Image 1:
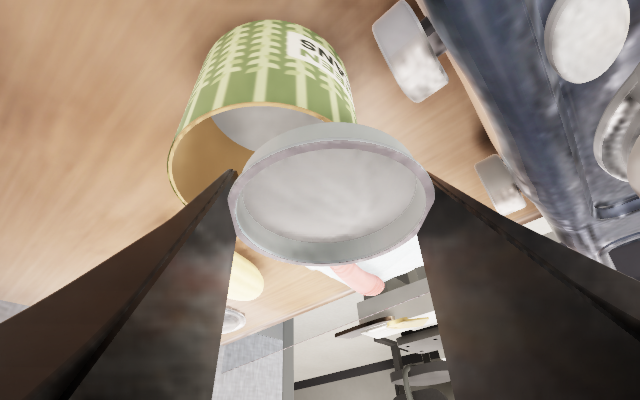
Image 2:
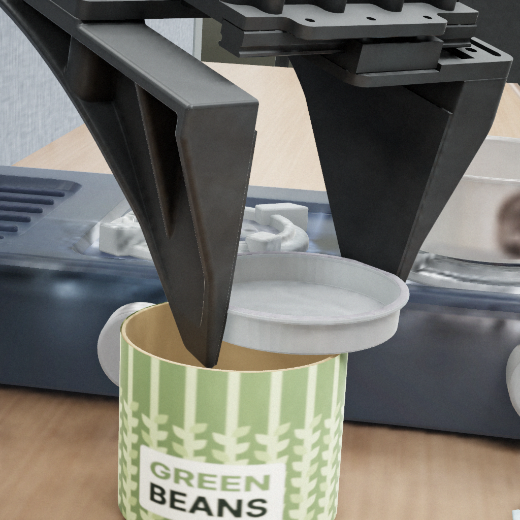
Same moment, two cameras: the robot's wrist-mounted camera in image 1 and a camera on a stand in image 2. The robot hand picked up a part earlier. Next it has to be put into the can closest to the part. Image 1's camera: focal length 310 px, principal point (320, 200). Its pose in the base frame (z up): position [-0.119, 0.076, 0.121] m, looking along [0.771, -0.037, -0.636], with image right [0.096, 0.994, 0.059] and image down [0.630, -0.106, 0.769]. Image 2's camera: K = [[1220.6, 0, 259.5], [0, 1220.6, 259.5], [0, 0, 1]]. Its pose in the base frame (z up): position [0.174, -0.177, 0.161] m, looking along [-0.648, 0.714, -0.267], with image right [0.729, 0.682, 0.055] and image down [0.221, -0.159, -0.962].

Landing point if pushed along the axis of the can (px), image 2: (293, 323)
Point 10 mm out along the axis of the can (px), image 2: (236, 297)
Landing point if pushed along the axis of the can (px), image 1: (328, 190)
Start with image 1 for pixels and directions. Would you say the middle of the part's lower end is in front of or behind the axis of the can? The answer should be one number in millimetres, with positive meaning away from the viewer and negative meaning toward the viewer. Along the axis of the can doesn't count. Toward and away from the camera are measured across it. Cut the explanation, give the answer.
3
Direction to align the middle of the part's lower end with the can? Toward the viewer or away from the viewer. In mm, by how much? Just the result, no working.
Toward, 3 mm
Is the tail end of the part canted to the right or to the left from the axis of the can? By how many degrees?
Left, 1 degree
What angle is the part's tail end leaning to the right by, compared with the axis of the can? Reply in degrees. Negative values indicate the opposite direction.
-1
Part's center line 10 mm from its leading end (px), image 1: (331, 217)
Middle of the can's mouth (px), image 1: (270, 186)
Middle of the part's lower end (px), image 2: (294, 318)
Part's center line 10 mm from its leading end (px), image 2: (296, 285)
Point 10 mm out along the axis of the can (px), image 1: (269, 210)
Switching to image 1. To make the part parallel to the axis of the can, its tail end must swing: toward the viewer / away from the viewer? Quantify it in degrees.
Toward, 1 degree
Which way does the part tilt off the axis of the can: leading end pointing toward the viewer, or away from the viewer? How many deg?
Toward, 1 degree
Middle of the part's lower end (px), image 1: (329, 193)
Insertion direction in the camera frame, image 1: [-0.06, -0.77, 0.64]
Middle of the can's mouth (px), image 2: (234, 331)
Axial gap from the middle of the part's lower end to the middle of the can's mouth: 1 mm
